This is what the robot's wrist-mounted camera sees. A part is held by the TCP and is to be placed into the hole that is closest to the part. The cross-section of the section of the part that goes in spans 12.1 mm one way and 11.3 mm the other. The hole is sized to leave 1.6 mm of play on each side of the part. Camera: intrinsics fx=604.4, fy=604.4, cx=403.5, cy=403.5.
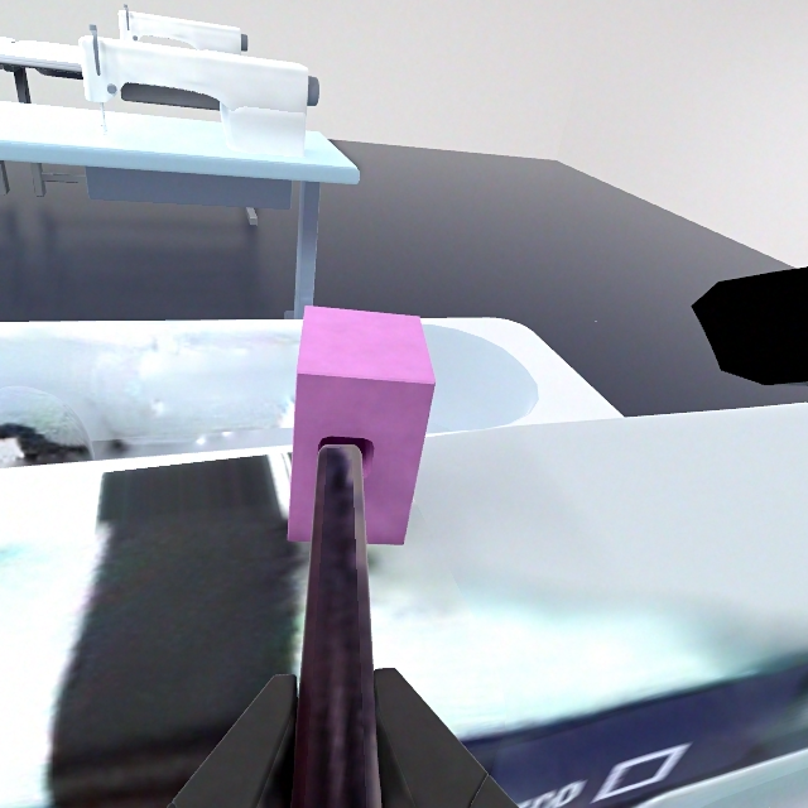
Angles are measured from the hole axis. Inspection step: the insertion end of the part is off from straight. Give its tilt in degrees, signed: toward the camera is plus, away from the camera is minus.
9.8°

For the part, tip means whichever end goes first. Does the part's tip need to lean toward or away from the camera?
It needs to lean away from the camera.

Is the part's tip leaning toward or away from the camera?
It's leaning toward the camera.

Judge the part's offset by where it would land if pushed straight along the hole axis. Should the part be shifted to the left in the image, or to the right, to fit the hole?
It should be shifted to the right.

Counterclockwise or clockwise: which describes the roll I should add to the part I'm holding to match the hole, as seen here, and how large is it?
Clockwise, 5.6°.

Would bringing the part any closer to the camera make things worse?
Yes

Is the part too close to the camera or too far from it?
Too close

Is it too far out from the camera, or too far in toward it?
Too far in toward the camera, 8 mm.
